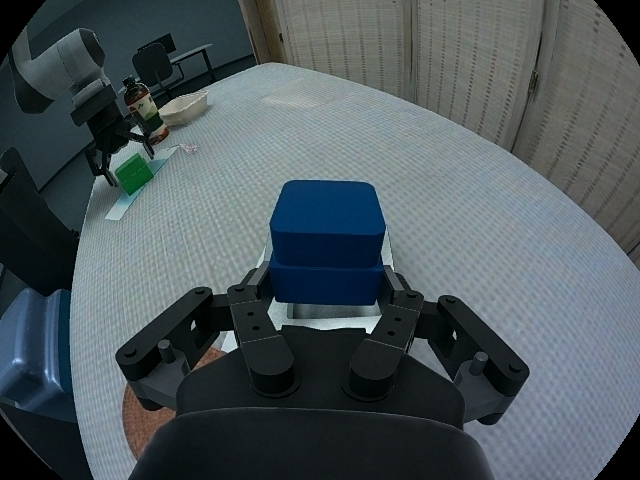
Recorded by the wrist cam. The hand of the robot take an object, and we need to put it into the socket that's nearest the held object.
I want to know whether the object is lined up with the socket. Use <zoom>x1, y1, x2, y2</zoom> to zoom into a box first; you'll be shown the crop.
<zoom>210, 160, 410, 360</zoom>
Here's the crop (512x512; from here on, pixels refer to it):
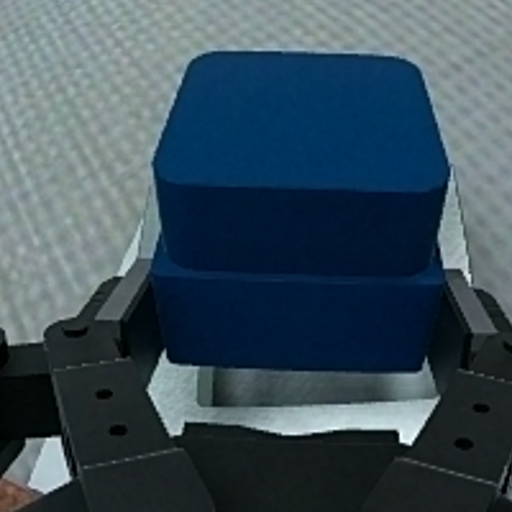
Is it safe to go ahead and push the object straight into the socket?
No. Tilt the object's back end 11 degrees left and 13 degrees closer to the camera, pivoting on its lower end. Move the object 4.0 mm right. Then push it straight in.
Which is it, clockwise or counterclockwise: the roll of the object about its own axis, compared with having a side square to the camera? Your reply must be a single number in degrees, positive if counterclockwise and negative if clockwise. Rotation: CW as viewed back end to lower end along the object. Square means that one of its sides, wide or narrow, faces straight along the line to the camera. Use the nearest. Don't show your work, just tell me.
0
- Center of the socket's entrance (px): (316, 296)
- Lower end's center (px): (297, 278)
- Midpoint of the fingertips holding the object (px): (297, 302)
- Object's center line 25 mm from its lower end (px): (300, 208)
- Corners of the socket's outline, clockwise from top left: (213, 210), (419, 196), (442, 398), (195, 407)
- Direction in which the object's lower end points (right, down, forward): [-0.01, 0.78, 0.62]
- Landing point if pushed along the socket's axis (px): (303, 301)
